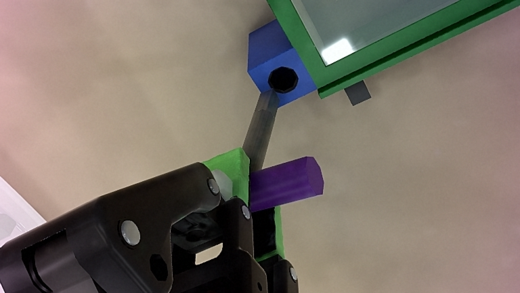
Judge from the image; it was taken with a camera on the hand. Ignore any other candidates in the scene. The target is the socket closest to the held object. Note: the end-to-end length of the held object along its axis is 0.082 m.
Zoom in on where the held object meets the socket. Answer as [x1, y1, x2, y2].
[220, 50, 320, 150]
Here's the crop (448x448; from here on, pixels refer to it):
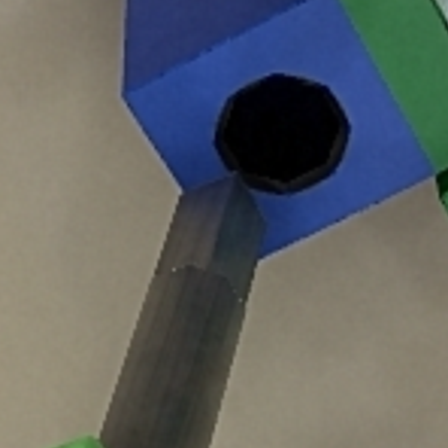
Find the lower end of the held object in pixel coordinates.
(227, 197)
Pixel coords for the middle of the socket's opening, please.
(282, 135)
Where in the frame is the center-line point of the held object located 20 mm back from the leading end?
(197, 298)
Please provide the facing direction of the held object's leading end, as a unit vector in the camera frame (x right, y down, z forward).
[0.19, -0.65, 0.74]
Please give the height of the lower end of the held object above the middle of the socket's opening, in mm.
3.9
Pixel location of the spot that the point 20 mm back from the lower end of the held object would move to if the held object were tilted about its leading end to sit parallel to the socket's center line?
(231, 289)
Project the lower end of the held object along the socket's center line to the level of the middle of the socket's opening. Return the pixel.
(226, 180)
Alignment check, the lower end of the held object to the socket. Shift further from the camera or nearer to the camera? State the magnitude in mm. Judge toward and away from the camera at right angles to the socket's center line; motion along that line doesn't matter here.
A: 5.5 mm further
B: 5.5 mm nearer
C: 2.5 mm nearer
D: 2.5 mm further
B
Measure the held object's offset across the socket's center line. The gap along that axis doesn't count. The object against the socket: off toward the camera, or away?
away
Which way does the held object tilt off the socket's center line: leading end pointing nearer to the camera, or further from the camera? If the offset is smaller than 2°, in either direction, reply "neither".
Nearer
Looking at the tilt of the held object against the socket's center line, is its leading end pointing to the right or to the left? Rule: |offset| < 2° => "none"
Right
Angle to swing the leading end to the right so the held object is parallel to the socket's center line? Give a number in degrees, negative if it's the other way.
-11.3
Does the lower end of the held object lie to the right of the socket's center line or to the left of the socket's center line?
Left
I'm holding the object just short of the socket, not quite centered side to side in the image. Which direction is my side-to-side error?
Leftward.
